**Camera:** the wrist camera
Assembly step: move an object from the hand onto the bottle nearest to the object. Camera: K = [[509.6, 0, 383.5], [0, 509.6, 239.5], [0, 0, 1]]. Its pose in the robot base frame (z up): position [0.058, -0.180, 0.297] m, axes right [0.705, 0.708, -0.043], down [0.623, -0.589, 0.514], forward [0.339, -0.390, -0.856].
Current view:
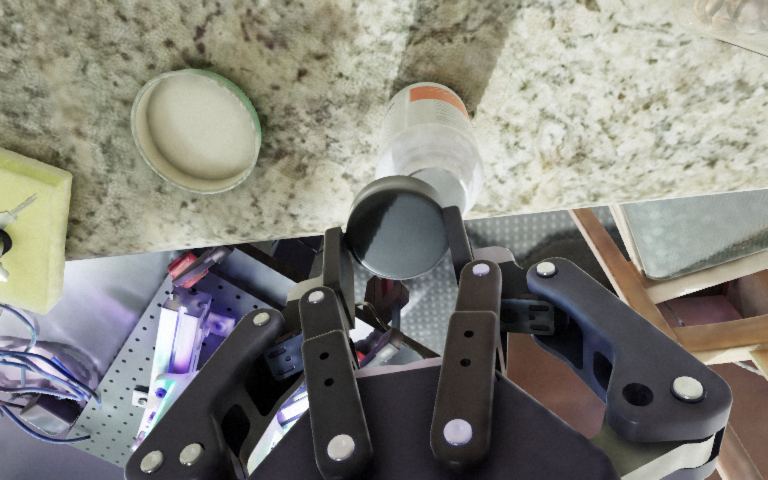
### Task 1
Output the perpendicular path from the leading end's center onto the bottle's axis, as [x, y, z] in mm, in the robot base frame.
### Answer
[8.4, 10.9, 0.0]
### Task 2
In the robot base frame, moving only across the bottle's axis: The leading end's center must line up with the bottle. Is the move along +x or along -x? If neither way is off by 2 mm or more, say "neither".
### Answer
+x
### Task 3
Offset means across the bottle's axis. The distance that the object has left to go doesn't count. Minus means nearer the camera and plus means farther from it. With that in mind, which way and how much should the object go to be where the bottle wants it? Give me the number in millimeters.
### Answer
-1 mm
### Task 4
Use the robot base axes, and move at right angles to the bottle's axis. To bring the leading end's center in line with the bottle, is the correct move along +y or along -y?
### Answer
+y
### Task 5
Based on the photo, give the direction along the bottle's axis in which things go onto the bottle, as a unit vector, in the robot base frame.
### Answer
[0.00, 0.00, -1.00]
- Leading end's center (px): (398, 220)
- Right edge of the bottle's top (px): (469, 201)
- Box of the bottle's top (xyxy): [394, 167, 468, 234]
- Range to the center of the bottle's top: 21.7 cm
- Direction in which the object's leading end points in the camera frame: [0.03, -0.51, 0.86]
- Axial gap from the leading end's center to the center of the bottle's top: 14 mm
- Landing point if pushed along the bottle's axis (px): (399, 205)
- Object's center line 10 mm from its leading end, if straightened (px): (398, 233)
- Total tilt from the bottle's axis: 1°
